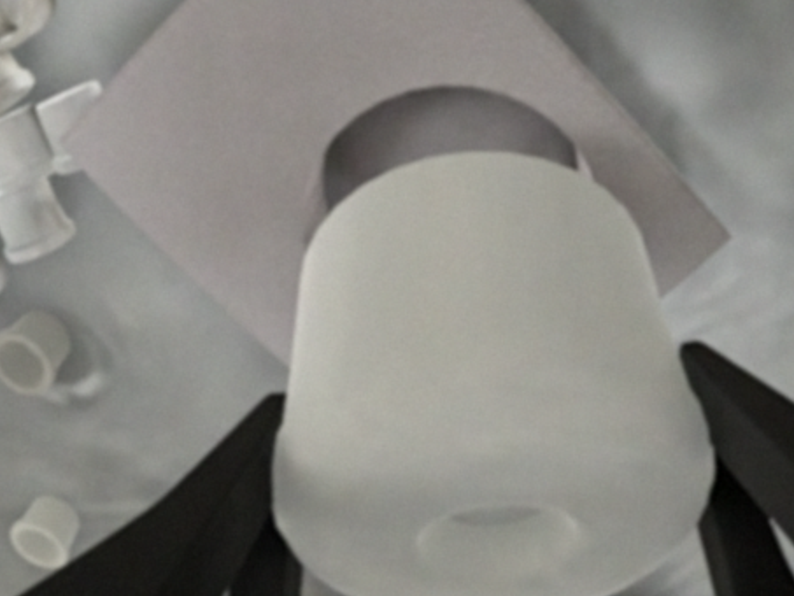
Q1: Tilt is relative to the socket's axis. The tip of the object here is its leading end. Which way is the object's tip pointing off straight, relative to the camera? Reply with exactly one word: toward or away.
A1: toward
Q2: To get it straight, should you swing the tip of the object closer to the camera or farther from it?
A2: farther
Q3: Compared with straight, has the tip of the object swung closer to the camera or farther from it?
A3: closer
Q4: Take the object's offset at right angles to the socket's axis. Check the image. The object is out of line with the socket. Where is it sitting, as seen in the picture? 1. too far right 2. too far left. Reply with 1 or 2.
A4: 1
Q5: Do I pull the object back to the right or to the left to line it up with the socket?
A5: left
